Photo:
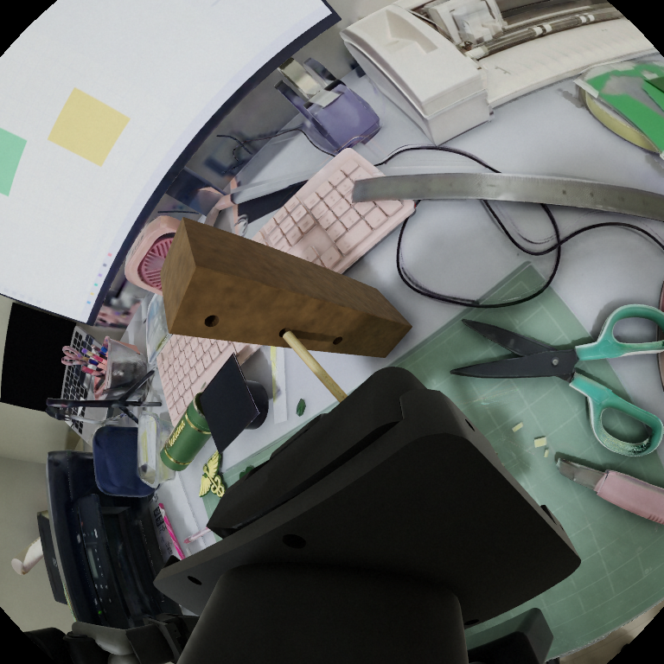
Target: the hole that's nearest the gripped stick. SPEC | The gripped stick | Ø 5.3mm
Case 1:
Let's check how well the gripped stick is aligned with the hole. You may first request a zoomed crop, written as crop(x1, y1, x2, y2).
crop(250, 300, 350, 400)
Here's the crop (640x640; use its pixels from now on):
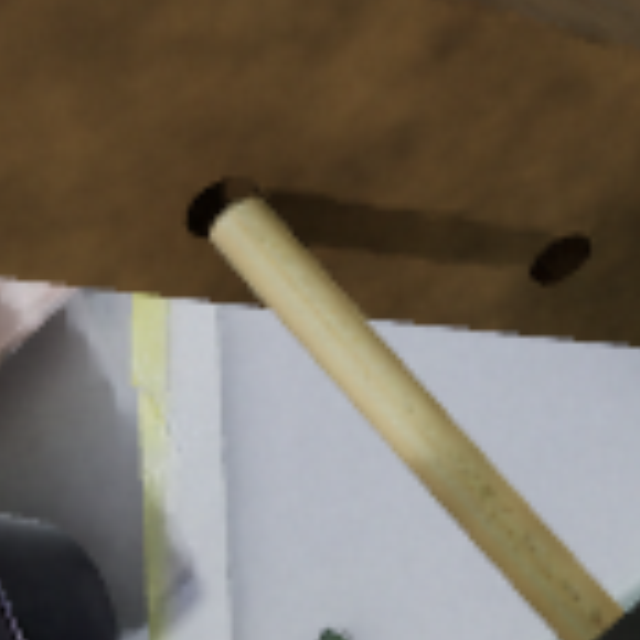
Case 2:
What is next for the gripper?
Tilt the gripped stick's rear end 10° to the left and 22° toward the viewer, pivoting on its leading end. Then push it straight in.
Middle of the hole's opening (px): (224, 208)
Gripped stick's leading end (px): (231, 213)
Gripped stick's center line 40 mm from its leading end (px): (553, 582)
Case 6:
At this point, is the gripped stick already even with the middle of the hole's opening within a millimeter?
Yes
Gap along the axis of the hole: 1 mm
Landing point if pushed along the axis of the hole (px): (227, 206)
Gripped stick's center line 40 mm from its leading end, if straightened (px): (459, 593)
